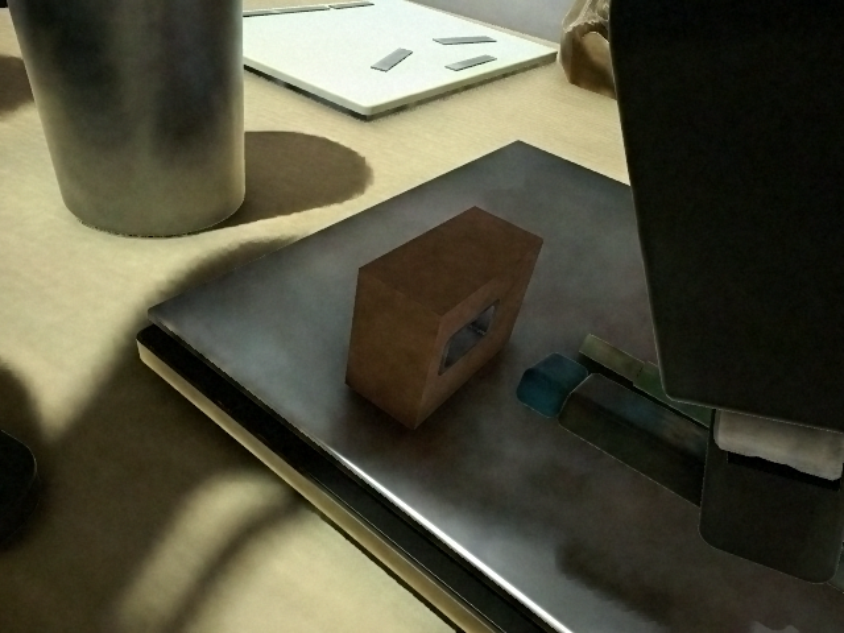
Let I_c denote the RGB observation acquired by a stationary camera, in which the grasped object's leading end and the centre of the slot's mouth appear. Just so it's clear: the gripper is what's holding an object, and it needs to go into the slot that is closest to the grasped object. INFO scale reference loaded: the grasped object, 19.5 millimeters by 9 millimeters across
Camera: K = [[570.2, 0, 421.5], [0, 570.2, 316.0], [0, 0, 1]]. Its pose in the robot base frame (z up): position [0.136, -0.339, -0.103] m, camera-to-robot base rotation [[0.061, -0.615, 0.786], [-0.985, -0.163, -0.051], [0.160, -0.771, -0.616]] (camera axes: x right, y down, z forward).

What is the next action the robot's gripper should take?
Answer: Twist the object 16° anticlockwise, as seen from its tail end. Then guide it straight in.
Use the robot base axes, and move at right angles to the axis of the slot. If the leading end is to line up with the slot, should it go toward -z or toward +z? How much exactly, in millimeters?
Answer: 0.1 mm +z
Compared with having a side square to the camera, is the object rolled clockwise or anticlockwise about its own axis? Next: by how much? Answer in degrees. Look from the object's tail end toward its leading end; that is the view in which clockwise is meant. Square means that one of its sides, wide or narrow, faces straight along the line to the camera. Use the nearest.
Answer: 24° anticlockwise
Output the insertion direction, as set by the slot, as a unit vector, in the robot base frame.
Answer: [0.54, 0.84, 0.00]
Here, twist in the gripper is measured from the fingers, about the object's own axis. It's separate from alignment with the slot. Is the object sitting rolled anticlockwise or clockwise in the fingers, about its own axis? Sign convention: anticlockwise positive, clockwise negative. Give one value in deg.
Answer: -10
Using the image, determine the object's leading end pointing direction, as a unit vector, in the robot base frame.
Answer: [0.55, 0.83, -0.04]
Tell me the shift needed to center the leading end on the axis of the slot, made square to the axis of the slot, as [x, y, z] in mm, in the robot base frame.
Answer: [-0.2, 0.1, 0.1]
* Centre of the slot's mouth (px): (470, 336)
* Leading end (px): (532, 372)
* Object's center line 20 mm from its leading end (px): (610, 415)
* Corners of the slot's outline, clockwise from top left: (451, 339), (495, 303), (486, 333), (442, 371)
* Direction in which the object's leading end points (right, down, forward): [-0.79, -0.45, 0.41]
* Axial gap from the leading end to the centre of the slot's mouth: 17.8 mm
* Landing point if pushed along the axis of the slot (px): (470, 335)
